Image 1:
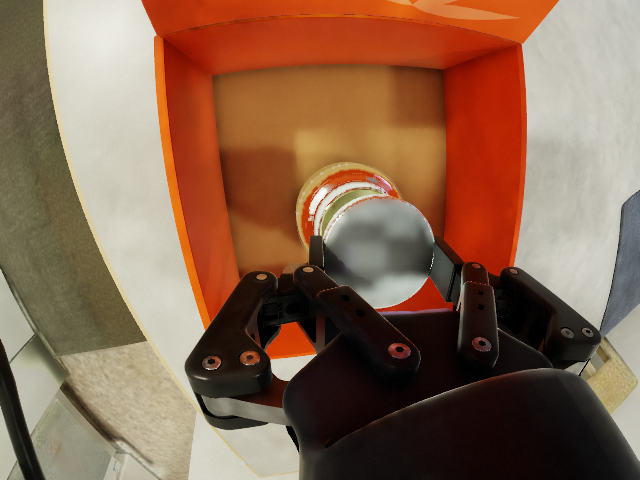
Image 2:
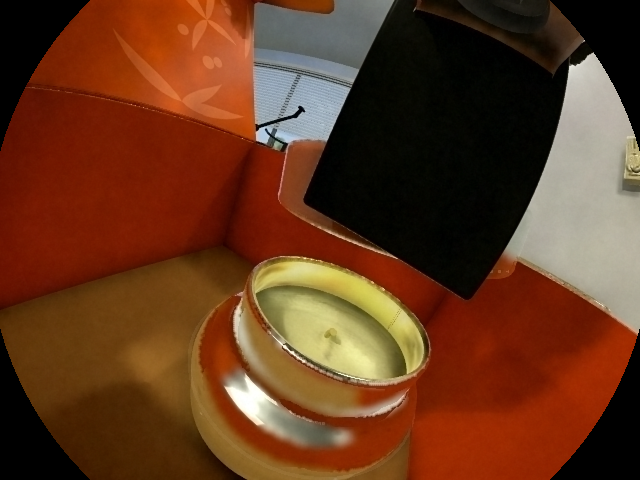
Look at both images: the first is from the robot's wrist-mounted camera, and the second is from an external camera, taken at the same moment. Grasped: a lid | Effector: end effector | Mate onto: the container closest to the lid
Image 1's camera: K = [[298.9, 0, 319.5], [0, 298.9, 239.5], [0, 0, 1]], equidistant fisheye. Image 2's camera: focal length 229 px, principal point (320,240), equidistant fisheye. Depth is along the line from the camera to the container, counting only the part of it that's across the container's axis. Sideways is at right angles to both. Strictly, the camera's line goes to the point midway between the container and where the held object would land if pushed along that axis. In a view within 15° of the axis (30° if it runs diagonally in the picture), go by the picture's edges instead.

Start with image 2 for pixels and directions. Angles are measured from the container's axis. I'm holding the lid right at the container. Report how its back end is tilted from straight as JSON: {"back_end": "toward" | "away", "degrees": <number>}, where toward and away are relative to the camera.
{"back_end": "toward", "degrees": 7}

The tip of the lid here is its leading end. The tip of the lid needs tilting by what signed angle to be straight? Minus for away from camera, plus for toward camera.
+7°

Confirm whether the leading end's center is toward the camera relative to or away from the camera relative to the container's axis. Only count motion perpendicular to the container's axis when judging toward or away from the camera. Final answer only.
away

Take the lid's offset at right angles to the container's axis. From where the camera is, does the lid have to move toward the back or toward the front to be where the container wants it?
front

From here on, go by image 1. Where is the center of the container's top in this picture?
(362,230)

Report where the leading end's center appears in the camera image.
(376,249)

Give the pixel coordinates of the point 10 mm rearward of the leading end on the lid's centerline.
(380,253)

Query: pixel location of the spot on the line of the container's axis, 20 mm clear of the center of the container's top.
(371,240)

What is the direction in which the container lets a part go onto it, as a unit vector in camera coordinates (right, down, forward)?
[-0.13, -0.33, 0.94]

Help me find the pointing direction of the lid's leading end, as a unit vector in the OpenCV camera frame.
[0.00, -0.19, 0.98]

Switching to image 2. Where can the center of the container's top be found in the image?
(347,304)

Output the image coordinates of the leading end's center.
(399,219)

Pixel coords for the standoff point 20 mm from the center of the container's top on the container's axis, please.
(378,243)

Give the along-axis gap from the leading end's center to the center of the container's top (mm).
28.1 mm

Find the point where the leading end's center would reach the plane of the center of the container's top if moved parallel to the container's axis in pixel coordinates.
(355,306)

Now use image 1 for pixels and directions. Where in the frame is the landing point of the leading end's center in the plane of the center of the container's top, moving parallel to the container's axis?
(363,234)
